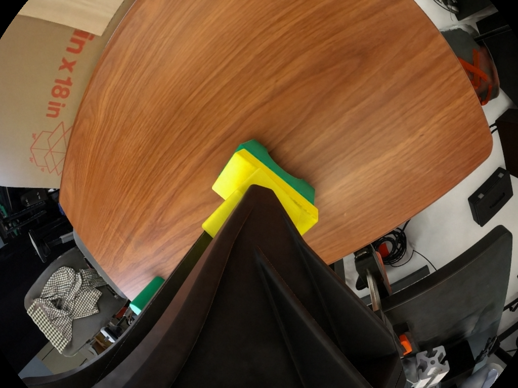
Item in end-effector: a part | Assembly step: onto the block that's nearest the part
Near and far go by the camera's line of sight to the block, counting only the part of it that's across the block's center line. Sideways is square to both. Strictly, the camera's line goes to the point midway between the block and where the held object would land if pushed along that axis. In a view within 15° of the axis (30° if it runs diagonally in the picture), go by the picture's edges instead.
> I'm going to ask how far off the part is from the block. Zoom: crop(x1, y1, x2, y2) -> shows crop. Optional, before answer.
crop(160, 90, 380, 310)
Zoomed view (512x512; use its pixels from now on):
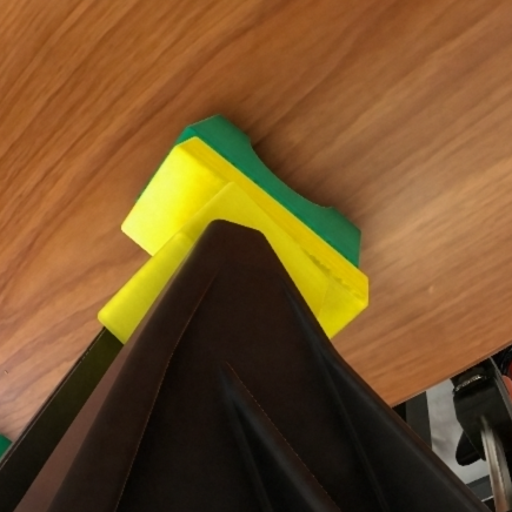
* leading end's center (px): (240, 266)
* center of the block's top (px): (239, 266)
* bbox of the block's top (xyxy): [117, 143, 370, 372]
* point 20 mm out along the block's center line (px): (215, 305)
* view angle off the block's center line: 28.5°
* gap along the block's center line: 0.0084 m
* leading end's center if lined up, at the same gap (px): (229, 281)
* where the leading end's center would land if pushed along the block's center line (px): (248, 252)
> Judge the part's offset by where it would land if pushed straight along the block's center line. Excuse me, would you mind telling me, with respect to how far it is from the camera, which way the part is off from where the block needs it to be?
Too near the camera
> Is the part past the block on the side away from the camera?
No
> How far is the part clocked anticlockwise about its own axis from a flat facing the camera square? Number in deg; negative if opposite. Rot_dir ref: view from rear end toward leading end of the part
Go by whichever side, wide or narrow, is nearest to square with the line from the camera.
-14.7
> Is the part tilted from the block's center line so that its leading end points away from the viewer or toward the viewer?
toward
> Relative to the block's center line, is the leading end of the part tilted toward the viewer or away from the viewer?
toward
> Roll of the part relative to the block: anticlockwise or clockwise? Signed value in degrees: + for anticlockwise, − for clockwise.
-7.1
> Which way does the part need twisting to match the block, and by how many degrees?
Counterclockwise, 7.1°
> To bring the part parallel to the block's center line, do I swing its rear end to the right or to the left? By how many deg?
right, 0.7°
